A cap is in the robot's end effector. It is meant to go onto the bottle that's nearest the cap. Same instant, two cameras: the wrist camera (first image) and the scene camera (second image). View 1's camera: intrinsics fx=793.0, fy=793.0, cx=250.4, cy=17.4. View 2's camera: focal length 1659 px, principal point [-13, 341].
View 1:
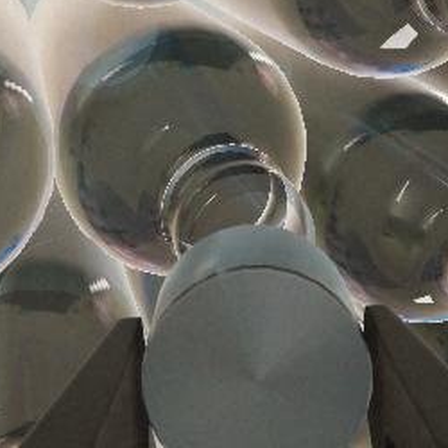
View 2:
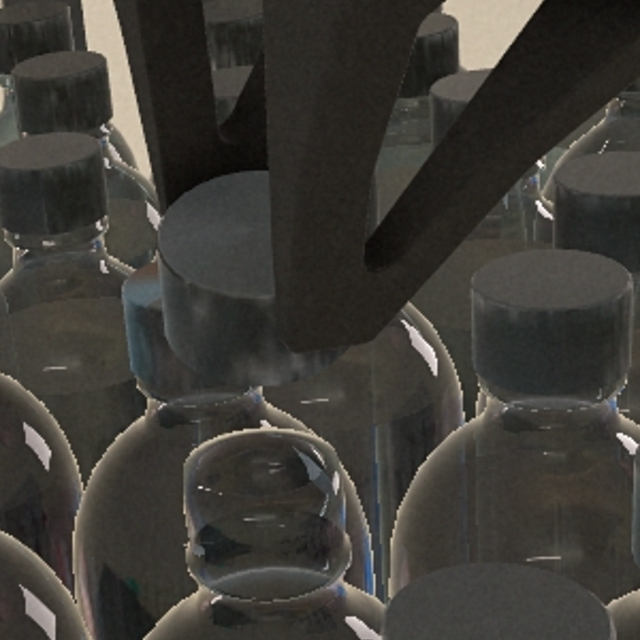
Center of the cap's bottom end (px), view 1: [253, 322]
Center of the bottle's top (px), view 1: [252, 244]
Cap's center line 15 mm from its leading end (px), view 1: [256, 374]
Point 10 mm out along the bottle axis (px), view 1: [269, 269]
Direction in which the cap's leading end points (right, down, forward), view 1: [-0.02, -0.04, 1.00]
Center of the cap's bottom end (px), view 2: [260, 319]
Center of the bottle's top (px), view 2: [260, 463]
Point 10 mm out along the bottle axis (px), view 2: [255, 407]
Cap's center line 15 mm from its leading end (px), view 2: [256, 240]
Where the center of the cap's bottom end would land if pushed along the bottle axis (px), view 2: [274, 492]
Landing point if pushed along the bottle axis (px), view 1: [203, 237]

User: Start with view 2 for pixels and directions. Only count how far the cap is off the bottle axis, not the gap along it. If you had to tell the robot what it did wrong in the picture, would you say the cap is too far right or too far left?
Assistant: I'd say it's too far right.

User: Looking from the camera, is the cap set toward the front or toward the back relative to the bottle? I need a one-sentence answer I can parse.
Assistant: It is set toward the front.

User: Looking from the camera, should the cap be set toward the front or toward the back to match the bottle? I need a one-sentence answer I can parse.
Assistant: It should be set toward the back.

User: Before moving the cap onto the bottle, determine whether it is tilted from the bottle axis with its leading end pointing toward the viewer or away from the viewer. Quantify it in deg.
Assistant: Away, 18°

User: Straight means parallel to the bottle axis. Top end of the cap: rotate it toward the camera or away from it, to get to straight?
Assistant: Away
